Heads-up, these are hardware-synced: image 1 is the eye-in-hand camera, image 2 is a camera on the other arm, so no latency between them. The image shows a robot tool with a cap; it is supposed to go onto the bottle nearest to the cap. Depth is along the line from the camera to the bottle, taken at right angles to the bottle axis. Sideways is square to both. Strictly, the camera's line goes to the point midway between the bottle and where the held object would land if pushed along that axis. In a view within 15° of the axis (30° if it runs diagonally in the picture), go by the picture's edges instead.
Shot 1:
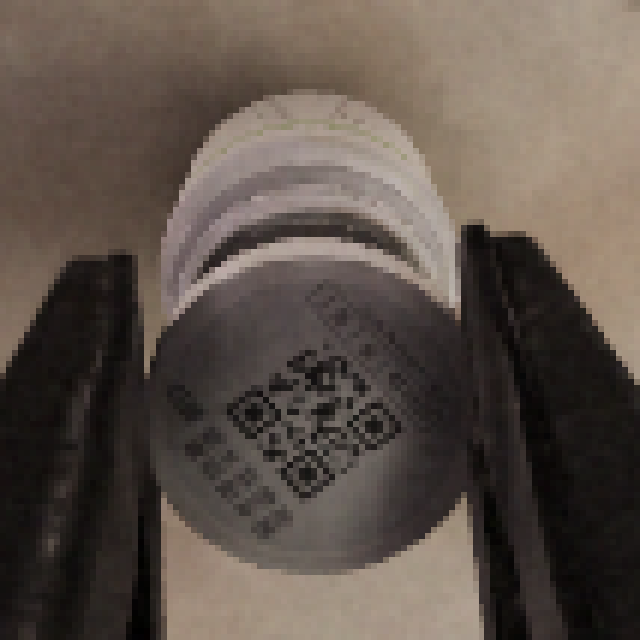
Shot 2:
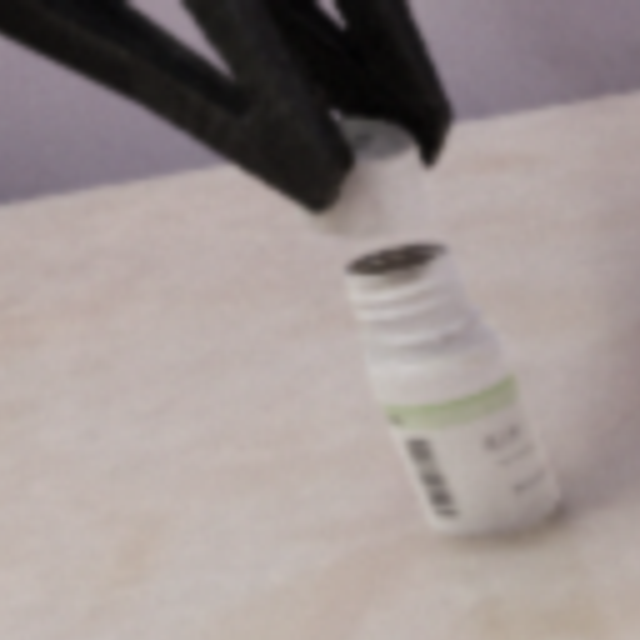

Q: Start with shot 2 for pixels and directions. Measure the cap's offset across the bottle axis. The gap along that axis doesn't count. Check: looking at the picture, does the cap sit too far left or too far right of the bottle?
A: Too far left

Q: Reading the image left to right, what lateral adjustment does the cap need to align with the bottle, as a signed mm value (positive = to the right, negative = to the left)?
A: +1.9 mm

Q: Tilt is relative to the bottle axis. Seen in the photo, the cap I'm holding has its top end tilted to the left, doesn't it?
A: No

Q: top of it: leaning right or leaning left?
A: right

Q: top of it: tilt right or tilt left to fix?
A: left

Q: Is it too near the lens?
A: No

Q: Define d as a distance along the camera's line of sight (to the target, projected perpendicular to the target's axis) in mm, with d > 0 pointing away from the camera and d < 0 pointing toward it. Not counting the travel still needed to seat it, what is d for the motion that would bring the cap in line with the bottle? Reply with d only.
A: -2.4

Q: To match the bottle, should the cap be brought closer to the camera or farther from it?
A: Closer

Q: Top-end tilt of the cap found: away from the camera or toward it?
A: The top end is tilted 8° toward the camera.
